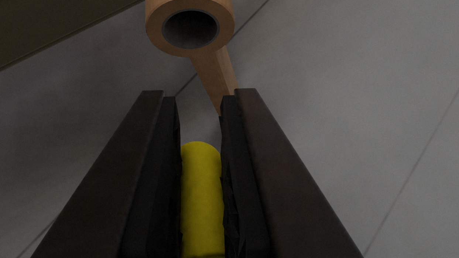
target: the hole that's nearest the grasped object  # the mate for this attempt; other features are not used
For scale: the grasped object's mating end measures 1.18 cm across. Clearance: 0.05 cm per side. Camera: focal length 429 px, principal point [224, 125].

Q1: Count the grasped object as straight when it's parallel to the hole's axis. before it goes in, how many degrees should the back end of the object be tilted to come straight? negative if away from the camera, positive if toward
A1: -3°
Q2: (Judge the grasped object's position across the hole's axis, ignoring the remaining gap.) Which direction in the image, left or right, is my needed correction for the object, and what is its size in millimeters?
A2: Right, 1 mm
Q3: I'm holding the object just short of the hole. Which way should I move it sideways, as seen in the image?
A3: Right.
